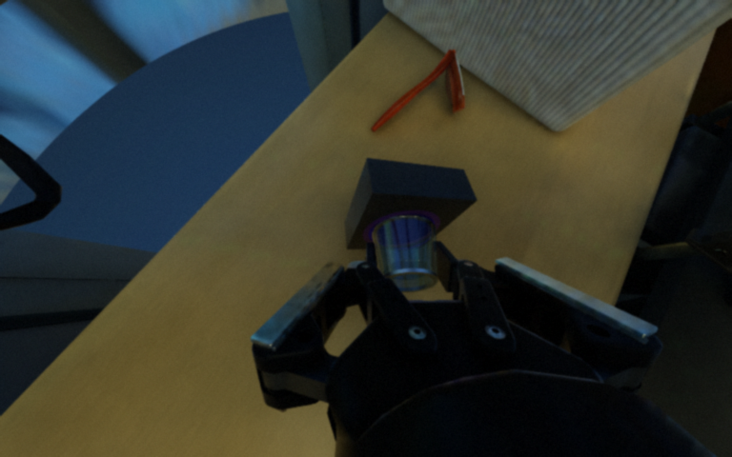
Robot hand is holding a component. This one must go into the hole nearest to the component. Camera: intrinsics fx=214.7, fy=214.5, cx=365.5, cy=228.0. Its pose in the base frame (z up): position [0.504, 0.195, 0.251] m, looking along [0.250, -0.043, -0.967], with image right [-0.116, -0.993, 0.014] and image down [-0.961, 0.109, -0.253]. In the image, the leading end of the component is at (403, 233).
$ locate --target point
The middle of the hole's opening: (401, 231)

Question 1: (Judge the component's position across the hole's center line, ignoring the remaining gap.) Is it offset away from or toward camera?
Toward
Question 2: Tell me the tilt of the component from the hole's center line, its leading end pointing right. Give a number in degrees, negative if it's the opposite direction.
5
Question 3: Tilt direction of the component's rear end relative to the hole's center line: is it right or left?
left
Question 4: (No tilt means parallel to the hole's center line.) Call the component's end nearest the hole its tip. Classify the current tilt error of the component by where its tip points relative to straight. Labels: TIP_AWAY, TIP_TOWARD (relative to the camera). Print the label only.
TIP_AWAY
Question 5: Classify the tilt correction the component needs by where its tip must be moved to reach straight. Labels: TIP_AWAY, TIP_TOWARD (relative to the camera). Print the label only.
TIP_TOWARD
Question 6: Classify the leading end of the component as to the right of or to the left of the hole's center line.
right
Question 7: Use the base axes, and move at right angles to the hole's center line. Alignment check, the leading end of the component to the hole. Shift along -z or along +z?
-z
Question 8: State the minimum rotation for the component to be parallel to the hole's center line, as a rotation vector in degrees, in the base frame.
[2, -7, 7]
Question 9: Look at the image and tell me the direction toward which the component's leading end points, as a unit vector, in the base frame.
[0.93, -0.12, -0.34]
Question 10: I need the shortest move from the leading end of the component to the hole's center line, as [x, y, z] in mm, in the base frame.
[-2.1, -0.7, -8.9]
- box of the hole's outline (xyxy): [368, 213, 434, 244]
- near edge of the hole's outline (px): (397, 215)
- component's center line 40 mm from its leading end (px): (409, 283)
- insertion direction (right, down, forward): [-0.12, -0.88, 0.46]
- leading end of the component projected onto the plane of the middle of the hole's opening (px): (401, 226)
